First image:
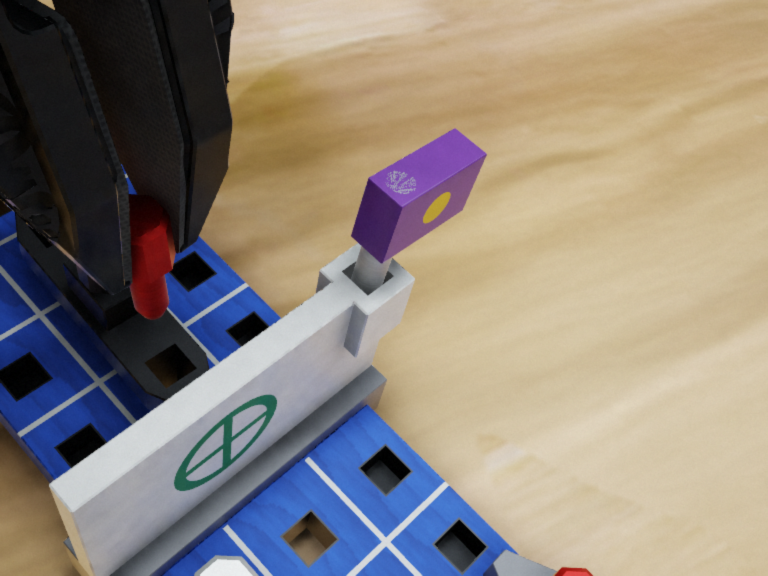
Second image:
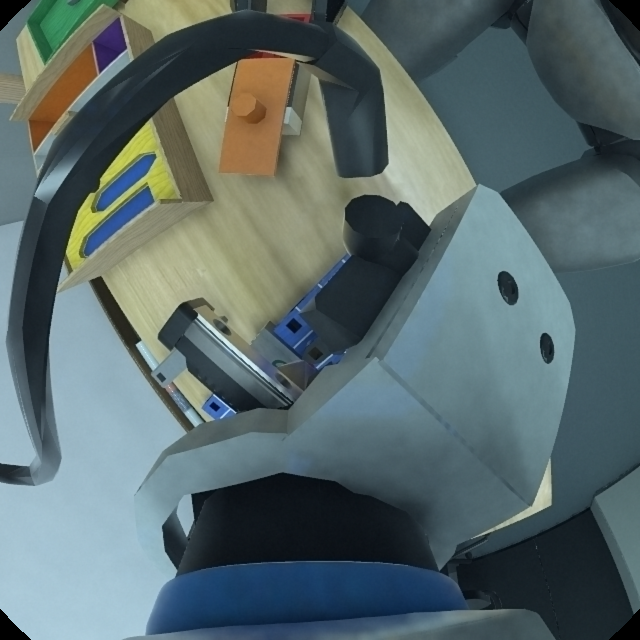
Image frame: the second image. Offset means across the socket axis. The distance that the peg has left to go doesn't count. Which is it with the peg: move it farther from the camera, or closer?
Move it farther from the camera, 2.4 mm.
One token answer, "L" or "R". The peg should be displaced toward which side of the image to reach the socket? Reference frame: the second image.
R
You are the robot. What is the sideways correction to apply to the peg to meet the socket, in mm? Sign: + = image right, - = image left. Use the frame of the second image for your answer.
+0.7 mm
